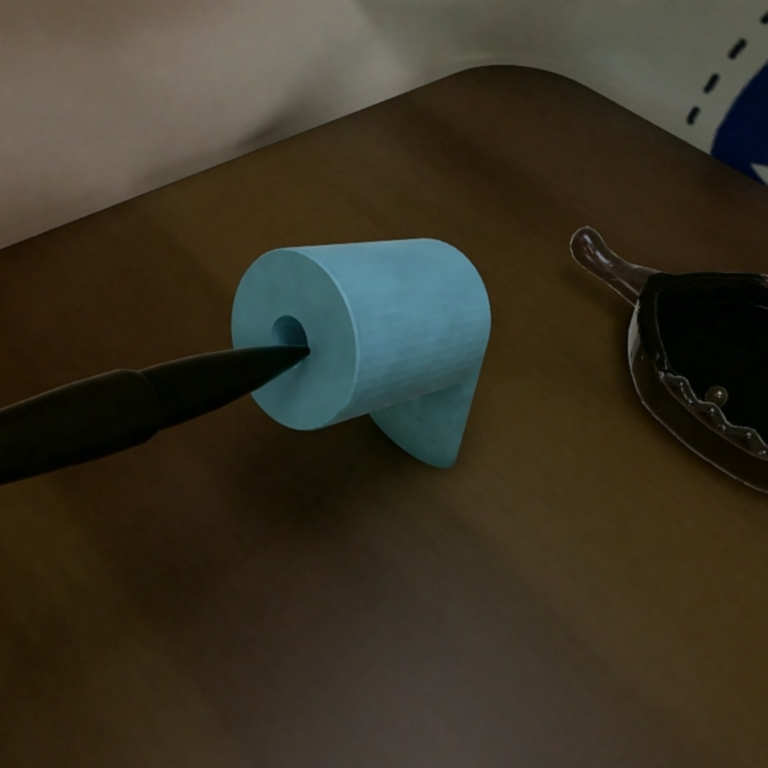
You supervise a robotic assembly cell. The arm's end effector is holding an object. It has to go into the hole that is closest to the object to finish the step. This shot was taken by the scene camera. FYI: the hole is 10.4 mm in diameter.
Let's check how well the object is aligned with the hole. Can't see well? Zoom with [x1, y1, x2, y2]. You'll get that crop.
[190, 190, 450, 450]
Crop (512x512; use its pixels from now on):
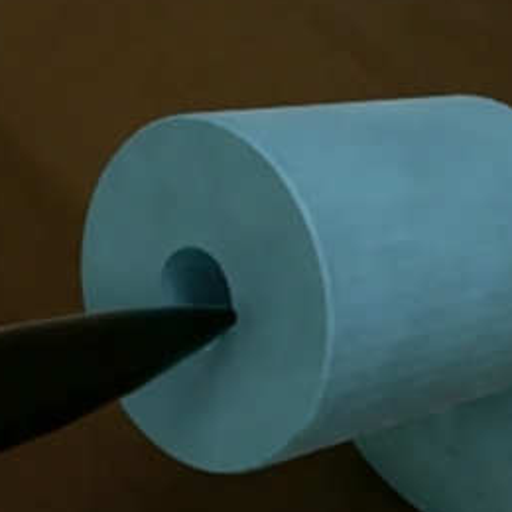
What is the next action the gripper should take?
Tilt the object's back end 4° toward the top of the picture and 3° away from the viewer, pivoting on its leading end. Shift the object 2.3 mm toward the top of the picture and 5.4 mm away from the viewer. Then push it straight in.
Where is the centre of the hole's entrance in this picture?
(195, 298)
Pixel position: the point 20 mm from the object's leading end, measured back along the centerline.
(77, 364)
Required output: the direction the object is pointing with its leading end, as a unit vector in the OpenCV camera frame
[0.60, -0.25, 0.76]
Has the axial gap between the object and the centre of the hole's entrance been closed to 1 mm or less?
yes
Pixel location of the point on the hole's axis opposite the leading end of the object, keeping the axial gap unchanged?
(191, 299)
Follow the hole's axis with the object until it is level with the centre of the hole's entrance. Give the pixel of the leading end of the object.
(236, 314)
